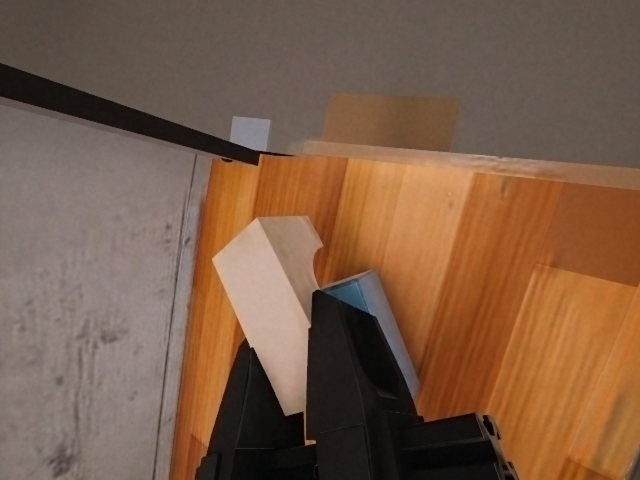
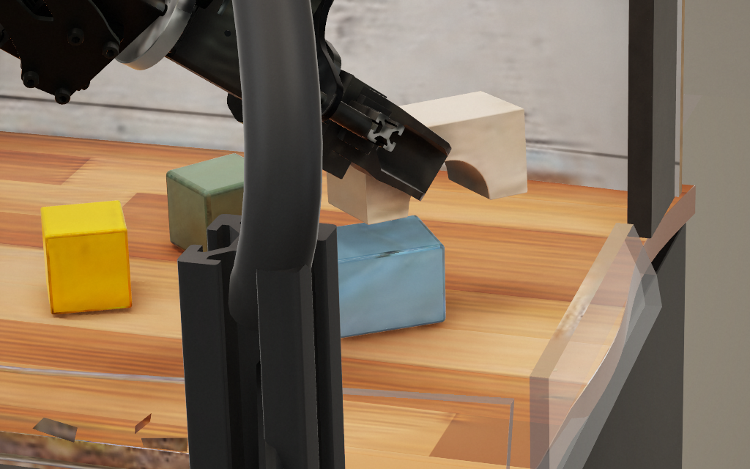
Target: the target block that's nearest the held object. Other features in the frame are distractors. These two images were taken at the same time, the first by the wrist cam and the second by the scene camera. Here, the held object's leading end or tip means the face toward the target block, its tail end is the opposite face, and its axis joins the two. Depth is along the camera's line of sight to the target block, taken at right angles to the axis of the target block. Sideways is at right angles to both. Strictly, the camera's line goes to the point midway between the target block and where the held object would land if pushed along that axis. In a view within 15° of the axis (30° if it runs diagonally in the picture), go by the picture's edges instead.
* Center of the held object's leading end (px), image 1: (317,295)
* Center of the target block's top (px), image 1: (352,352)
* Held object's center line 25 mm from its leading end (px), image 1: (277,314)
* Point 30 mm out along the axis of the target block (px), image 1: (321,390)
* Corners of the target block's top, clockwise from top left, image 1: (302,296), (356,277), (411,420), (347,424)
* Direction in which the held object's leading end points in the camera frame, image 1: [0.54, -0.09, 0.84]
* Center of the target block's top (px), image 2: (345,241)
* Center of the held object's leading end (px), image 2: (428,198)
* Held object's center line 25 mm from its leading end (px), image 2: (424,126)
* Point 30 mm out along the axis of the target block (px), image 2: (342,157)
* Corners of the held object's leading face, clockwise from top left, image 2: (327,204), (485,173), (528,192), (367,225)
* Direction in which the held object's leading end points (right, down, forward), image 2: [0.05, 0.95, 0.30]
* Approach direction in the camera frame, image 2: [0.03, 0.92, 0.38]
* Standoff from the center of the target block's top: 0.0110 m
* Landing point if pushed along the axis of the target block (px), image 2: (428,228)
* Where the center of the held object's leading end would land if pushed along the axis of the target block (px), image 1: (328,289)
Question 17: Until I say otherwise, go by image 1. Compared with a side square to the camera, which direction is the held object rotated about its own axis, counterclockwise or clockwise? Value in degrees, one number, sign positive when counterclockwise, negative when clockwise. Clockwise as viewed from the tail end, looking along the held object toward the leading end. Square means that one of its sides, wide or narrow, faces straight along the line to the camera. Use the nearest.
4
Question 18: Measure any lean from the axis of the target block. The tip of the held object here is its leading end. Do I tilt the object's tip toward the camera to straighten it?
No.
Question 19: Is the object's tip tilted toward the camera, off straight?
Yes.
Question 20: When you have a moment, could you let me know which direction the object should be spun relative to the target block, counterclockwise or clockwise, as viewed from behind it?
Clockwise
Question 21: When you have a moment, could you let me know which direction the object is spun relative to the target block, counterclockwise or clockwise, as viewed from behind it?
Counterclockwise
